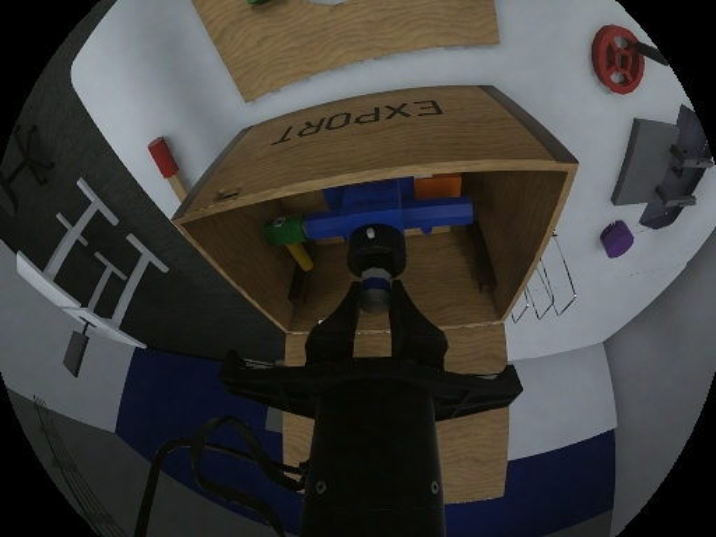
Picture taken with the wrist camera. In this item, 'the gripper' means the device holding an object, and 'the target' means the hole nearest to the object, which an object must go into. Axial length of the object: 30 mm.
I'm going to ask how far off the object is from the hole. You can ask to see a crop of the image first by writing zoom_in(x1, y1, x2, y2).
zoom_in(320, 210, 460, 350)
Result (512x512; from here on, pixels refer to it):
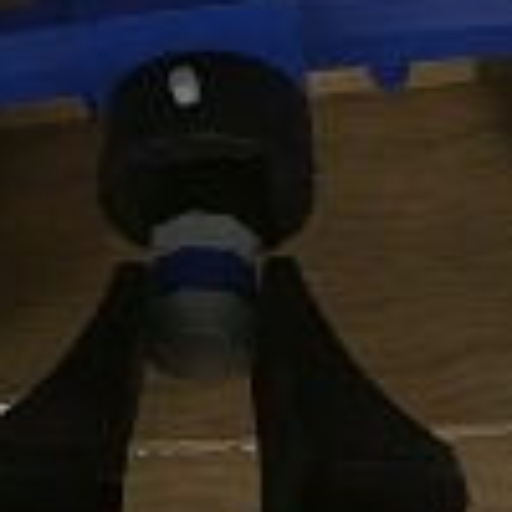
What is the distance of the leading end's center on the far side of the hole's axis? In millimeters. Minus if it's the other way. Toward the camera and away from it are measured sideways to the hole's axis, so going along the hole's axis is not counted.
11
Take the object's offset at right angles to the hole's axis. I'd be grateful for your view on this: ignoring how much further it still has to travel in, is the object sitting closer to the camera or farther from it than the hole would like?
farther
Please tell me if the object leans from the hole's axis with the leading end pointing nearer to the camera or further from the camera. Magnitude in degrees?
0°
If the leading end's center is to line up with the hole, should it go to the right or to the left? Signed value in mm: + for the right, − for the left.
0
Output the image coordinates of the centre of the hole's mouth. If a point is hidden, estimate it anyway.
(205, 205)
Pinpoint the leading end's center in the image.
(203, 237)
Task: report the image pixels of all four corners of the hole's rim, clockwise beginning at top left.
(121, 166), (265, 153), (281, 241), (153, 251)
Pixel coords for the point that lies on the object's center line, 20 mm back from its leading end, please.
(201, 318)
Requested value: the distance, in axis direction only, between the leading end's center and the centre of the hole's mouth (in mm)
1
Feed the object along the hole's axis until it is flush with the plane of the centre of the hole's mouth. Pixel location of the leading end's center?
(203, 234)
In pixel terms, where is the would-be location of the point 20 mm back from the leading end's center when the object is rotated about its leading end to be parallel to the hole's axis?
(201, 319)
